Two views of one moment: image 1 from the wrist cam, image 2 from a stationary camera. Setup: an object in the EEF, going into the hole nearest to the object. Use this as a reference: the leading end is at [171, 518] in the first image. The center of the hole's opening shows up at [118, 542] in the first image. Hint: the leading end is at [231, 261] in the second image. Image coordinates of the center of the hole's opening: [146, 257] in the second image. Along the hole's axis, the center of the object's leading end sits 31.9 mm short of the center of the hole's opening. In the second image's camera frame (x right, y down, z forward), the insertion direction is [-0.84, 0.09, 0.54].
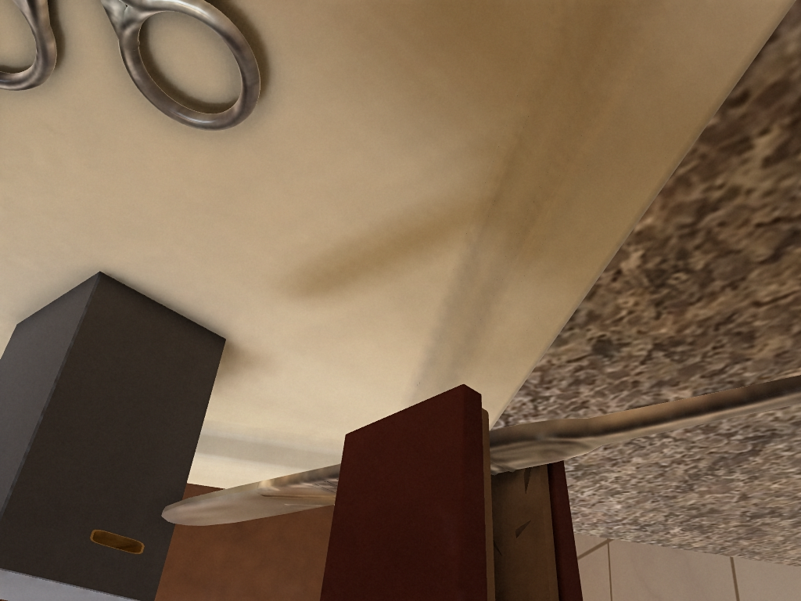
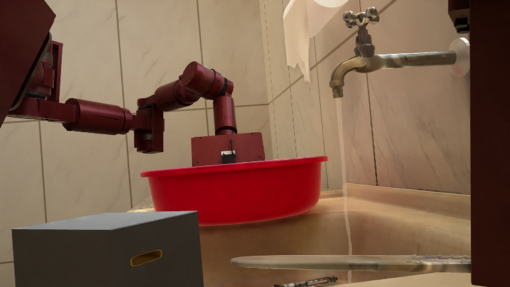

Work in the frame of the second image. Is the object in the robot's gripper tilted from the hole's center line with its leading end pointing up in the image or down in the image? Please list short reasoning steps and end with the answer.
Leading end at [231, 261]
50 mm back along its center line: [391, 263]
If it were straight, that would be at [389, 268]
The difference has a component of 5.8 px up in the image
At about 3.97 px/mm, that's 5.8 / 3.97 = 1.5 mm
Its tail end leans asin(1.5 / 50) = 2° that way, so its leading end points down in the image
Answer: down
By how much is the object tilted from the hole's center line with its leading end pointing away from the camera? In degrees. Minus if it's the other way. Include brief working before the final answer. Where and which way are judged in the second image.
If it were straight, the object would be seen about 54° from end-on
It's seen about 57° from end-on
Its tail end leans 57 - 54 = 3° away from the camera, so its leading end points toward the camera
Answer: -3
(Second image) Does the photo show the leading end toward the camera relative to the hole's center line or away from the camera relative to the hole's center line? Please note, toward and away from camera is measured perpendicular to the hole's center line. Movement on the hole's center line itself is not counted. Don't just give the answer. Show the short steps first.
The second image: leading end at [231, 261], hole at [146, 257]
The first image: leading end at [171, 518], hole at [118, 542]
Let g be the gap along the axis, d the offset away from the second image's camera, and s the offset downward in the second image
s ≈ -0.3 mm
In the second image it looks 26.2 mm out along the axis: 0.7 g + 0.71 d = 26.2
In the first image it looks 11.0 mm out along the axis: 0.47 g - 0.71 d + 0.53 s = 11.0
Solving: g = 31.9 mm, d = 5.4 mm
Answer: away
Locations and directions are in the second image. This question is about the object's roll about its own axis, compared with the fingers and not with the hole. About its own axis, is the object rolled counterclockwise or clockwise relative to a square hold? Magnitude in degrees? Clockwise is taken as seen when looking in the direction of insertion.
0°
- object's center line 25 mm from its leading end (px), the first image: [234, 505]
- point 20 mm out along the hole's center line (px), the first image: [161, 535]
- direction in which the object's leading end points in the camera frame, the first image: [-0.71, 0.30, 0.63]
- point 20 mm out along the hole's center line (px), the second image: [191, 259]
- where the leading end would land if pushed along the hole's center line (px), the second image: [158, 257]
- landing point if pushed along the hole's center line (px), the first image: [100, 532]
